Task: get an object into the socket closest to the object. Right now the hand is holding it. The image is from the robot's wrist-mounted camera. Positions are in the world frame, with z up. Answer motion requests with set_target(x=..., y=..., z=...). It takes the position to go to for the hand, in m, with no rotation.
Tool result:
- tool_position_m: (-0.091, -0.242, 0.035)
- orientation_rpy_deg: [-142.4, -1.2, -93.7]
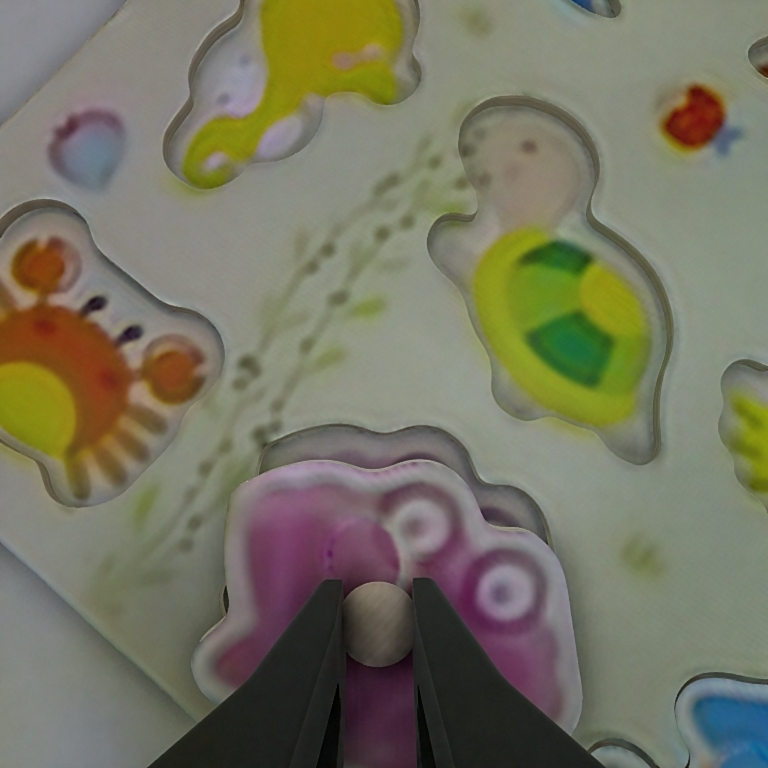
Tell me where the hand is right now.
(-0.091, -0.242, 0.035)

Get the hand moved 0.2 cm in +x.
set_target(x=-0.089, y=-0.242, z=0.035)
